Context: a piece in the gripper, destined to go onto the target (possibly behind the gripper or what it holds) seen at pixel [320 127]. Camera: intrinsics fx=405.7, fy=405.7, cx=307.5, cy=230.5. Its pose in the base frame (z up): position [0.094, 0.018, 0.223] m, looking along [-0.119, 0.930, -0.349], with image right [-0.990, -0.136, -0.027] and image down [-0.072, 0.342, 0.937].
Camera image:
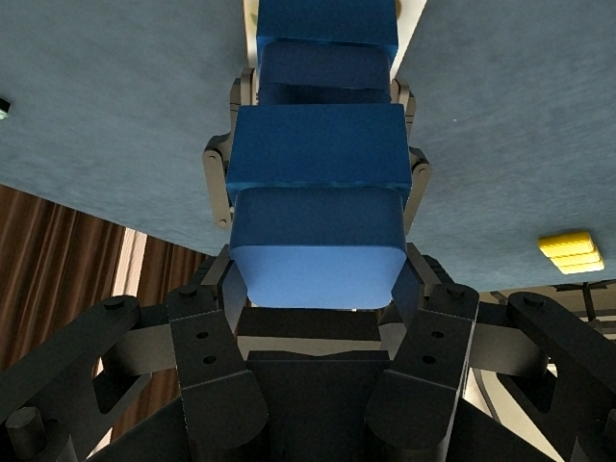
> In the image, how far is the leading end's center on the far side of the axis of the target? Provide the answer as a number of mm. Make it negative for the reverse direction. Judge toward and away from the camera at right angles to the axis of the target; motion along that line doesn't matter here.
-9.1
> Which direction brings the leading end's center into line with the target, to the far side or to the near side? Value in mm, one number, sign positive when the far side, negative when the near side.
9.1
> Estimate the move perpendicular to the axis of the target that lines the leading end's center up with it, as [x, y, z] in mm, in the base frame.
[-0.8, 9.0, 0.0]
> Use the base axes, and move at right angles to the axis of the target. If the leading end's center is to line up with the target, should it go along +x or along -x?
-x
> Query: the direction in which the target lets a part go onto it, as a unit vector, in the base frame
[0.00, 0.00, -1.00]
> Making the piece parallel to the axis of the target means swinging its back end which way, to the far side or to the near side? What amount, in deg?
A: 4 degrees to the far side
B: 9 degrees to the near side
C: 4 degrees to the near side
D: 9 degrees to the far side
D
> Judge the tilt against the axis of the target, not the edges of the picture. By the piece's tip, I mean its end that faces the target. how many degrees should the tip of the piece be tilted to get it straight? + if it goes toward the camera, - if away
+9°
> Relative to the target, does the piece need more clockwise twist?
Yes.
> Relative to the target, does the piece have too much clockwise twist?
No.
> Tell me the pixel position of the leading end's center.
x=321, y=158
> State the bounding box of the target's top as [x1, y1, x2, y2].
[255, 81, 396, 161]
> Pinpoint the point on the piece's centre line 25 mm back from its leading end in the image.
x=320, y=205
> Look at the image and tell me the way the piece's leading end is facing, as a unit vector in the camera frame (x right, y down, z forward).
[0.03, -0.87, 0.50]
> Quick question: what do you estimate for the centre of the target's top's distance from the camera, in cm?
20.5 cm
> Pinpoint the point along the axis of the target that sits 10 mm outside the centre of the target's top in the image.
x=320, y=145
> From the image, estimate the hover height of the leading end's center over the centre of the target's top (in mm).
23.0
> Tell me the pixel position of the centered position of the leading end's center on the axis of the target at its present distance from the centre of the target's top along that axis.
x=319, y=168
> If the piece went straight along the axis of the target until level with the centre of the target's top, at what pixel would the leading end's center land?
x=322, y=116
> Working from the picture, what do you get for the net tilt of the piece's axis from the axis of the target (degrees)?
9
